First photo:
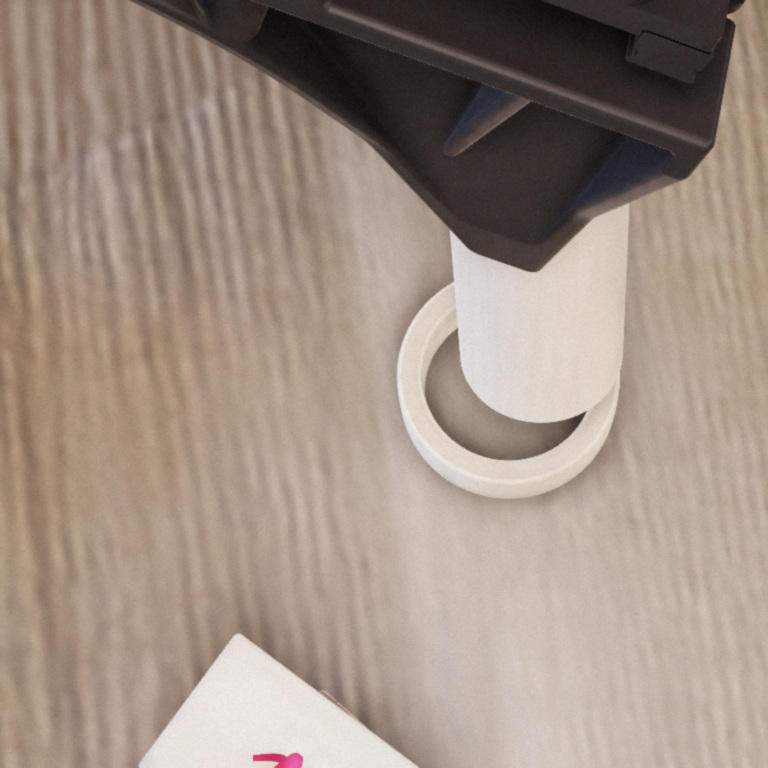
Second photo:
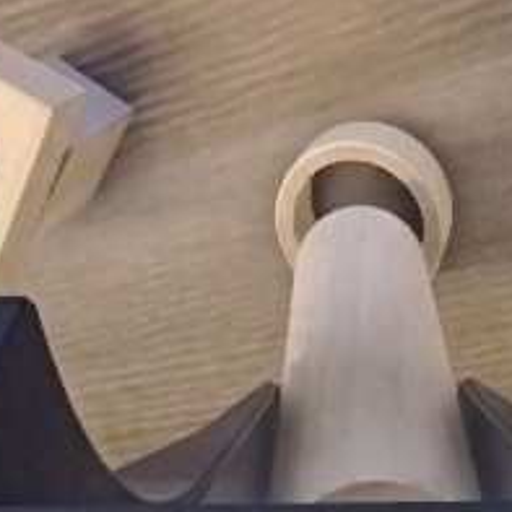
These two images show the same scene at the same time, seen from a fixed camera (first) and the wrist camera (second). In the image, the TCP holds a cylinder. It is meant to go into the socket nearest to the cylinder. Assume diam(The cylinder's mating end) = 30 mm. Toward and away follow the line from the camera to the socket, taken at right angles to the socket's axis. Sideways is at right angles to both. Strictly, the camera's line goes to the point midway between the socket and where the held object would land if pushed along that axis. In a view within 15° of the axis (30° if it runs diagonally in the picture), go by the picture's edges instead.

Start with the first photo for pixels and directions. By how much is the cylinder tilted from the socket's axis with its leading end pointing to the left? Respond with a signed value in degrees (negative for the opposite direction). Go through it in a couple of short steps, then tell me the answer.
Leading end at (541, 351)
20 mm back along its center line: (540, 294)
If it were straight, that would be at (543, 322)
The difference has a component of 2.3 px to the left
At about 5.68 px/mm, that's 2.3 / 5.68 = 0.4 mm
Its back end leans asin(0.4 / 20) = 1° that way, so its leading end points to the right
Answer: -1

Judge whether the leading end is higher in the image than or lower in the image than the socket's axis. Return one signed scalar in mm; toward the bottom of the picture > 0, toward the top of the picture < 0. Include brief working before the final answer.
Leading end at (541, 351), socket at (507, 374)
Gap along the axis ≈ 9.4 mm
Pushed straight in, it lands at (540, 364)
Its miss has a component of 9.6 px toward the top of the picture
Scale that way ≈ 5.14 px/mm
Offset = 9.6 / 5.14 = 1.9 mm
Answer: -1.9

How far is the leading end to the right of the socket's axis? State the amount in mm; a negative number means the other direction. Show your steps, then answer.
Leading end at (541, 351), socket at (507, 374)
Gap along the axis ≈ 9.4 mm
Pushed straight in, it lands at (540, 364)
Its miss has a component of 32.6 px to the right
Scale that way ≈ 5.31 px/mm
Offset = 32.6 / 5.31 = 6.1 mm
Answer: 6.1

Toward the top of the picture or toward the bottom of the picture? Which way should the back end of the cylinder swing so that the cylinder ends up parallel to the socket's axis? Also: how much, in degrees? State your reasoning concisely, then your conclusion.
Leading end at (541, 351)
20 mm back along its center line: (540, 294)
If it were straight, that would be at (543, 322)
The difference has a component of 29.6 px toward the top of the picture
At about 5.46 px/mm, that's 29.6 / 5.46 = 5.4 mm
Its back end leans asin(5.4 / 20) = 16° that way, so its leading end points toward the bottom of the picture
Answer: Down, 16°
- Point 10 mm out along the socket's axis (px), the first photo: (508, 361)
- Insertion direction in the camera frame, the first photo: [0.05, 0.24, 0.97]
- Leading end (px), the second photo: (360, 270)
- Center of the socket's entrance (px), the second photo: (356, 227)
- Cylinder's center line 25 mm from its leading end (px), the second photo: (363, 326)
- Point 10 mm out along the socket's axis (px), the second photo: (346, 247)
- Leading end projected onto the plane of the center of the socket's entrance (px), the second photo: (369, 251)

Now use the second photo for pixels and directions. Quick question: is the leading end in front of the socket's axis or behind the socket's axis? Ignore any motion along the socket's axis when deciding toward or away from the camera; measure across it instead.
Behind
